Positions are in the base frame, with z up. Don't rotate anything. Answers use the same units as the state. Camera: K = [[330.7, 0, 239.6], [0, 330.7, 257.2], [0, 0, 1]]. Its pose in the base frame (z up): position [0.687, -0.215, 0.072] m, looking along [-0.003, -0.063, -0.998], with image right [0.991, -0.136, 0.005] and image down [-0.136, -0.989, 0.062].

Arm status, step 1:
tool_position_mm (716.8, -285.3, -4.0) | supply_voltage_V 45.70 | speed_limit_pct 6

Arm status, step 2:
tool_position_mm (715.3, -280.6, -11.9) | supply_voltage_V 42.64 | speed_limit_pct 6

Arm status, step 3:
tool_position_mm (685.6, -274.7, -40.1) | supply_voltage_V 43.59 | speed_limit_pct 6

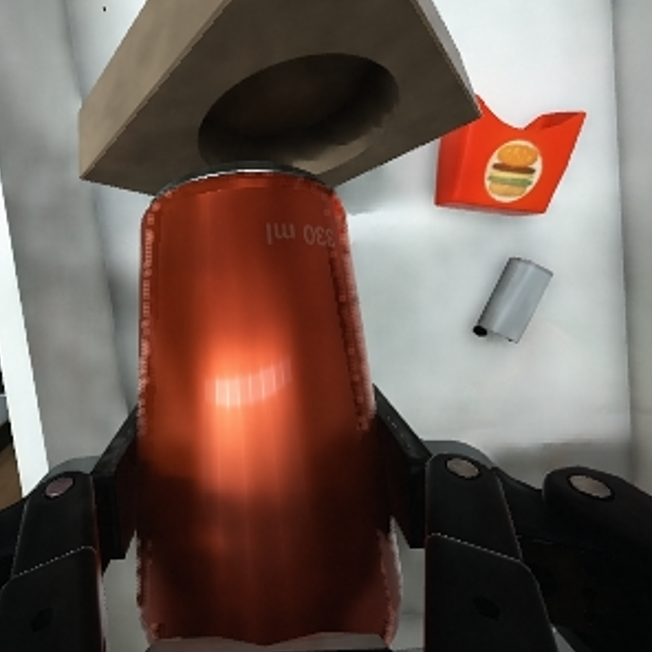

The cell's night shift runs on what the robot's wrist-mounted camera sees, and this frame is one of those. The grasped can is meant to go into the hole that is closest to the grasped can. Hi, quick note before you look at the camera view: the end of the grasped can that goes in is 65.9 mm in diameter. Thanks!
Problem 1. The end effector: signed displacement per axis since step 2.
(-29.7, 5.9, -28.2)
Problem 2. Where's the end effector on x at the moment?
685.6 mm
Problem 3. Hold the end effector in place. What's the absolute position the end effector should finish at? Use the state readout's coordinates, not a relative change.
(685.6, -274.7, -40.1)
